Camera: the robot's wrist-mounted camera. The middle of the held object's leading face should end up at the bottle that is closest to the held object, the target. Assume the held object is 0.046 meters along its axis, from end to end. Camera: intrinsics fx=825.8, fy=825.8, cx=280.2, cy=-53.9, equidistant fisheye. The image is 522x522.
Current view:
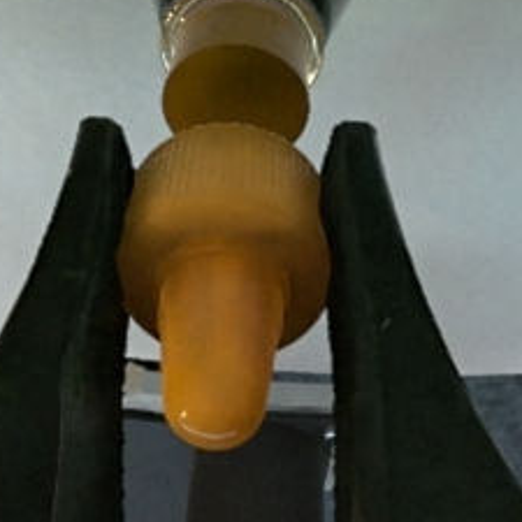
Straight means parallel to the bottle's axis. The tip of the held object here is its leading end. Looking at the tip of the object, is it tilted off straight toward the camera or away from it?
Away
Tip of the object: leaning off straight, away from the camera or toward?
Away
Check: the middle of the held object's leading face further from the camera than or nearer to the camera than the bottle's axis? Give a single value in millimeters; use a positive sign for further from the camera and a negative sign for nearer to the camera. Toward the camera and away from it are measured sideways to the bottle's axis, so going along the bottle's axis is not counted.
6.1
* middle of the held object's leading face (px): (228, 209)
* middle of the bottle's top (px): (235, 107)
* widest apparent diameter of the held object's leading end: 199 px
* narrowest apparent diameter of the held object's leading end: 164 px
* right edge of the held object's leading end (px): (327, 217)
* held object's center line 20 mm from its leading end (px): (222, 289)
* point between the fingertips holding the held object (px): (227, 146)
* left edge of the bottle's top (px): (160, 99)
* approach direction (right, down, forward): [0.01, -0.41, 0.91]
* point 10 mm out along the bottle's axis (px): (231, 144)
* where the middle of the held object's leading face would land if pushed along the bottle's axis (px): (235, 136)
